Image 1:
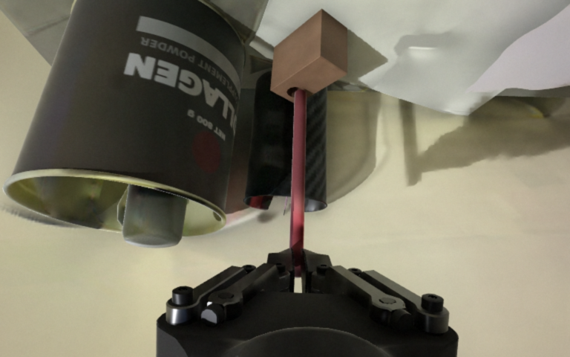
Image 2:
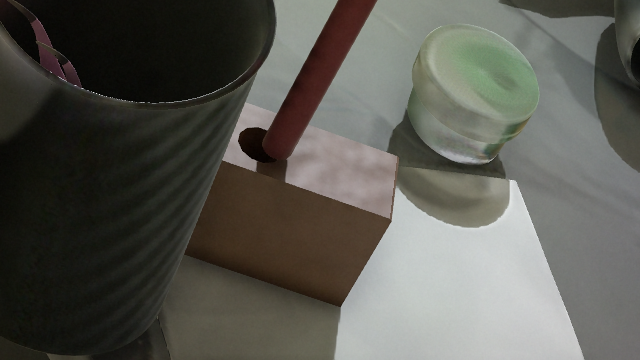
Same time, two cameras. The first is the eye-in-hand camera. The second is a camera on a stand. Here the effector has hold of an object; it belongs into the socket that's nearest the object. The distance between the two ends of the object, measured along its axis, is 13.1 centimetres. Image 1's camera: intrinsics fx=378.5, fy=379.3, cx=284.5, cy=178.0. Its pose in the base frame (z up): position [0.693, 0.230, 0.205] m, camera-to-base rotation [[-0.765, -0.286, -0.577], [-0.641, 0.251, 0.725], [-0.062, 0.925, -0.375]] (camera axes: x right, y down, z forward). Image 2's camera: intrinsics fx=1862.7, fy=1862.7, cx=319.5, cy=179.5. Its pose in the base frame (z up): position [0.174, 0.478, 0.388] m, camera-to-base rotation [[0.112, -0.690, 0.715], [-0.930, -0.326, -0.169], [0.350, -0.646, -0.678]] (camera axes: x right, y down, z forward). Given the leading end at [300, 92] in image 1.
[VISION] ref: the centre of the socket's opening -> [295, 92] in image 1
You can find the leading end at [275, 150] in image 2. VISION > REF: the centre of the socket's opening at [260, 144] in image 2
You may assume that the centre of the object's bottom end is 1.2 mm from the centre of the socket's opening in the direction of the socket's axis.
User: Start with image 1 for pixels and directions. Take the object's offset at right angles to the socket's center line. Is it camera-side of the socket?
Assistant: Yes.

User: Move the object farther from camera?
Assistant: Yes

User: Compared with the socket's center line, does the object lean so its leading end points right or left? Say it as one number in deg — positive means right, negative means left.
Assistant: -1

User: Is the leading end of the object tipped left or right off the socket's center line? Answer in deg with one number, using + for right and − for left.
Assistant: -1

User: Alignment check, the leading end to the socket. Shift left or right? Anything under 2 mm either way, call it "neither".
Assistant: left

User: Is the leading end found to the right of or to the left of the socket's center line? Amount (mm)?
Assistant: 3.6 mm right
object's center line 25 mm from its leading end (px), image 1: [299, 122]
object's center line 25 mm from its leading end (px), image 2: [308, 89]
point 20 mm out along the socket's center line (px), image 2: [285, 95]
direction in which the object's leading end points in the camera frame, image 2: [-0.37, 0.63, 0.68]
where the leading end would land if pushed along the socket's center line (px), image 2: [274, 152]
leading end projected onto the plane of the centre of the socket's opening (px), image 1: [300, 90]

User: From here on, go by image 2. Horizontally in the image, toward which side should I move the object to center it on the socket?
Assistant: The left.

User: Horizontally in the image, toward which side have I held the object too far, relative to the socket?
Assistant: The right.
